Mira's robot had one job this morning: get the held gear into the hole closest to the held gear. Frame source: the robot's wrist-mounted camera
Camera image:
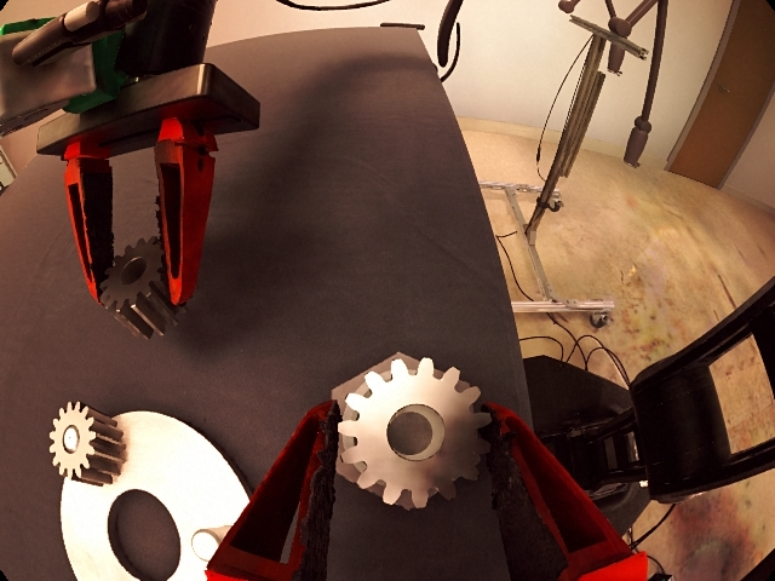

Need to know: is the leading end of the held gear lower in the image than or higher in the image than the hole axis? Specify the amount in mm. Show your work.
Lower end at [410, 433], hole at [404, 426]
Gap along the axis ≈ 20.0 mm
Pushed straight in, it lands at [406, 442]
Its miss has a component of 15.4 px down in the image
Scale that way ≈ 2.41 px/mm
Offset = 15.4 / 2.41 = 6.4 mm
So: Lower, 6.4 mm

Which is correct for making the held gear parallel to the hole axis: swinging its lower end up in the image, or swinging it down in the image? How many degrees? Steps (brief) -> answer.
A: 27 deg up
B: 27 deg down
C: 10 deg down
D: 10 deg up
Lower end at [410, 433]
20 mm back along its center line: [415, 432]
If it were straight, that would be at [416, 421]
The difference has a component of 11.6 px down in the image
At about 3.41 px/mm, that's 11.6 / 3.41 = 3.4 mm
Its upper end leans asin(3.4 / 20) = 10° that way, so its lower end points up in the image
So: C

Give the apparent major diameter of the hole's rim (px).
108 px

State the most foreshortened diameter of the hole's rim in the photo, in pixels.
102 px

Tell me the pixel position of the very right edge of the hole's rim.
[457, 425]

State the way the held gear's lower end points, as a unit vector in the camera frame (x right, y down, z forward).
[0.00, 0.43, 0.90]

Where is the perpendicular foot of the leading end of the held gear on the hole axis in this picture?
[408, 415]
